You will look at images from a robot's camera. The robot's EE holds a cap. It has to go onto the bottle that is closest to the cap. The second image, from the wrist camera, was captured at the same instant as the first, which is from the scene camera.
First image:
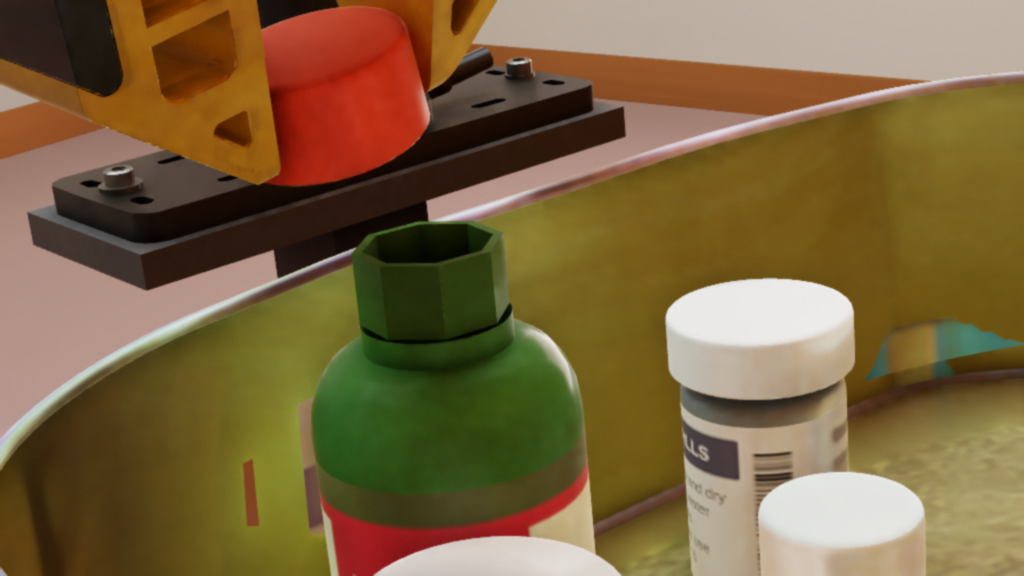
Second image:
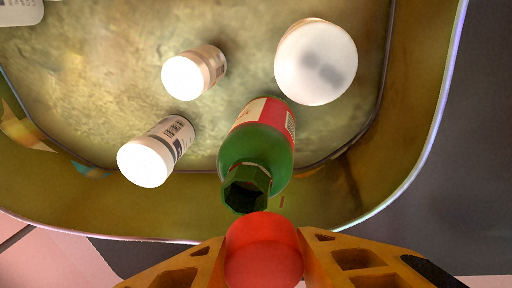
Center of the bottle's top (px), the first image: (428, 242)
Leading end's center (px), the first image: (336, 139)
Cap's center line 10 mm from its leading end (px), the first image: (317, 76)
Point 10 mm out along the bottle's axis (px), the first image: (420, 175)
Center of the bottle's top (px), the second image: (243, 198)
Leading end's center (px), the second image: (261, 239)
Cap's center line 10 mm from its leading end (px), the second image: (263, 261)
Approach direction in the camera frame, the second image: [0.16, -0.47, 0.87]
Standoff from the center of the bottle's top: 16.7 mm
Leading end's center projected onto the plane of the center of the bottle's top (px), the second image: (266, 209)
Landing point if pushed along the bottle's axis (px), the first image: (351, 252)
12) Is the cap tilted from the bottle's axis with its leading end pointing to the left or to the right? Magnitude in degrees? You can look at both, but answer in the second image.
Left, 11°
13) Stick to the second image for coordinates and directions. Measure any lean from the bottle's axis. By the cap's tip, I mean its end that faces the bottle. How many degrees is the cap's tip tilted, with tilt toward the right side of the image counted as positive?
-11°
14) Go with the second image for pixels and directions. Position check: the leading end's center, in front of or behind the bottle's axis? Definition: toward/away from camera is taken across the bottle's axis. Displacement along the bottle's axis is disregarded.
Behind
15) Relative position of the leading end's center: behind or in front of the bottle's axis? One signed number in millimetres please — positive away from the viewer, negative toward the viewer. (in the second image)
2.9
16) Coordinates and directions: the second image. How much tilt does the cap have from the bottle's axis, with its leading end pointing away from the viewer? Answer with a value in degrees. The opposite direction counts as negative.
8
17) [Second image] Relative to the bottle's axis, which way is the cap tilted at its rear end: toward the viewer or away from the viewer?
Toward
